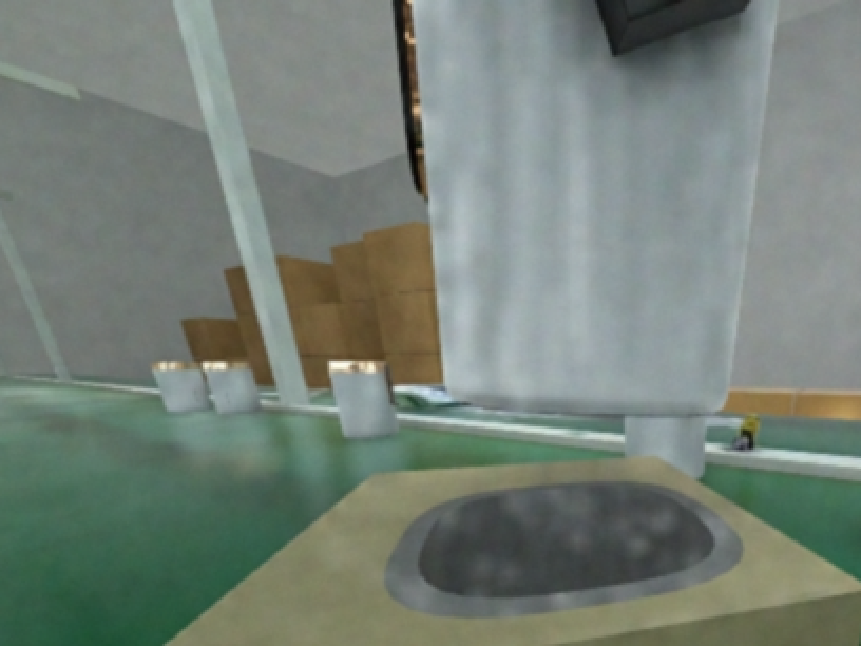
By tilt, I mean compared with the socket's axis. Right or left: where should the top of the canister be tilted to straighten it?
left
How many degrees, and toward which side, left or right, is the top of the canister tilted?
4 degrees, right
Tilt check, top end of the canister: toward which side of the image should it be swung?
Left
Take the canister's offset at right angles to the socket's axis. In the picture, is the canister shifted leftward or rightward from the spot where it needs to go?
It's shifted rightward.
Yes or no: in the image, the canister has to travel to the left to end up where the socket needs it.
Yes
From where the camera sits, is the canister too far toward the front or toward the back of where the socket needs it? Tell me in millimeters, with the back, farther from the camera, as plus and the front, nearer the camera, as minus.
+9.7 mm
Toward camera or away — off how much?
9.7 mm away from the camera.
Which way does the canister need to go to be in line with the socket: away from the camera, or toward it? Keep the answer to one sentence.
It needs to go toward the camera.
